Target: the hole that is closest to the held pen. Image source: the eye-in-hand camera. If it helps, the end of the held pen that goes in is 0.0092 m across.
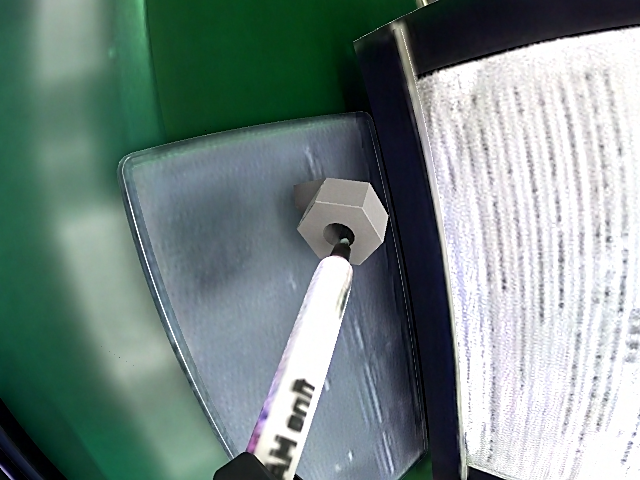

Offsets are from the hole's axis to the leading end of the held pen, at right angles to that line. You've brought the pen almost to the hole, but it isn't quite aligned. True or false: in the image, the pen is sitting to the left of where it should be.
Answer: False
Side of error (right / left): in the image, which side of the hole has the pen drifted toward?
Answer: Right
